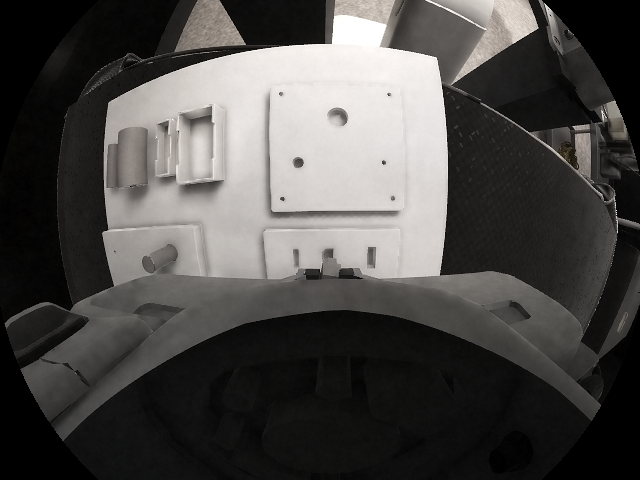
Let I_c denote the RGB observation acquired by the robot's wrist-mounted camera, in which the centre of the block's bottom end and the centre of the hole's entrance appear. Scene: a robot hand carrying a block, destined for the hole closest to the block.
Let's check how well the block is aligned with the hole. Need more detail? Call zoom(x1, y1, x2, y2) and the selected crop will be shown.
zoom(280, 220, 380, 320)
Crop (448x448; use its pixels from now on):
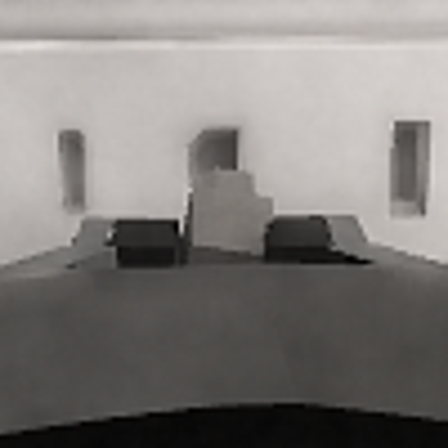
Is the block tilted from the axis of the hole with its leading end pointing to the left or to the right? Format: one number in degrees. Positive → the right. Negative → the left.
2
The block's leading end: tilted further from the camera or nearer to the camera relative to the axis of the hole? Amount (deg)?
12° nearer
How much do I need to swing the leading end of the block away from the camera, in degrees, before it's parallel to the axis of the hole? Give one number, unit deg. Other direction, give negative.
12
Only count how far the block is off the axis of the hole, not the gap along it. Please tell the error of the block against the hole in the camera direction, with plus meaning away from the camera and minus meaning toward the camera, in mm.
-1.9 mm
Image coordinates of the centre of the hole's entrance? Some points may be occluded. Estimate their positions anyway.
(214, 175)
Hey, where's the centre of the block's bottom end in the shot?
(218, 211)
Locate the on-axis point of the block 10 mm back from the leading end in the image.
(219, 246)
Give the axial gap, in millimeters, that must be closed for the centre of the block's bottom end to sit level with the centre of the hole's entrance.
Hard to tell at this size: about 15 to 35 mm. A closer look would help.
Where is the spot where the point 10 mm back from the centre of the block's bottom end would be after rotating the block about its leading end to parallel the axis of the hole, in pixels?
(220, 234)
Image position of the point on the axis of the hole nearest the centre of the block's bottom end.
(218, 222)
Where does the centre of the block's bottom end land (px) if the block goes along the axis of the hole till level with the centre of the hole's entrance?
(214, 165)
